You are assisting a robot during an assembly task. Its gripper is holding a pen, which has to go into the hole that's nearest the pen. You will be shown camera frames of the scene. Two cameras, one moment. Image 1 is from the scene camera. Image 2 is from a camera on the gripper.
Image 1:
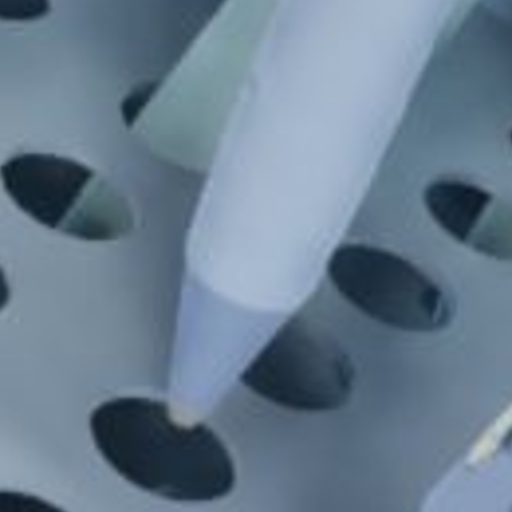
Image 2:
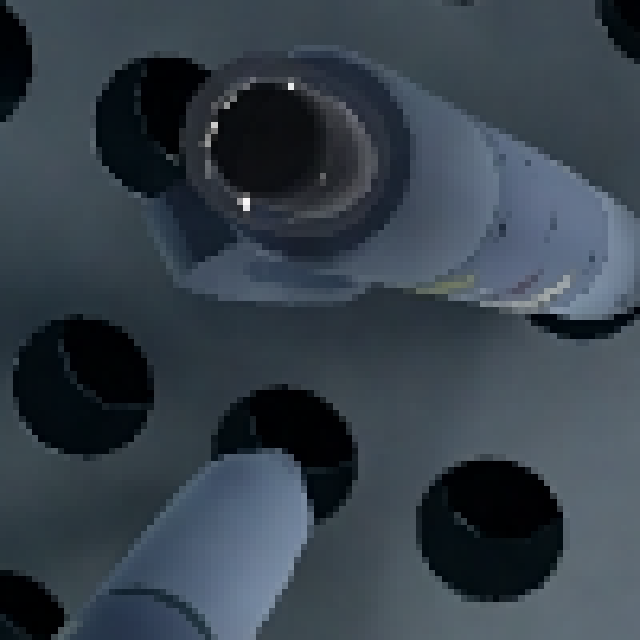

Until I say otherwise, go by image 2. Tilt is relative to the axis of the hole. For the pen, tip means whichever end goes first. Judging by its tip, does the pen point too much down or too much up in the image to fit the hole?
up
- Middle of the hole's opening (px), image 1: (165, 444)
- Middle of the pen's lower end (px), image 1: (182, 417)
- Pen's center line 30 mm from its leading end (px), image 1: (334, 73)
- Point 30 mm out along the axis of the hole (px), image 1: (323, 122)
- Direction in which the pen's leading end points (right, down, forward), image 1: [-0.35, 0.77, 0.53]
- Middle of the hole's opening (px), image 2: (283, 459)
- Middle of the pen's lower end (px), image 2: (283, 465)
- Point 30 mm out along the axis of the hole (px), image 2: (229, 553)
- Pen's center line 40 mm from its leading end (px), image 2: (175, 616)
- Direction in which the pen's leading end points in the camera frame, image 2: [0.27, -0.17, 0.95]
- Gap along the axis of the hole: 3.1 mm
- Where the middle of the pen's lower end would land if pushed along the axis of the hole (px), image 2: (288, 456)
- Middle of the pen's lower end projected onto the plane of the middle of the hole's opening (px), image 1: (167, 448)
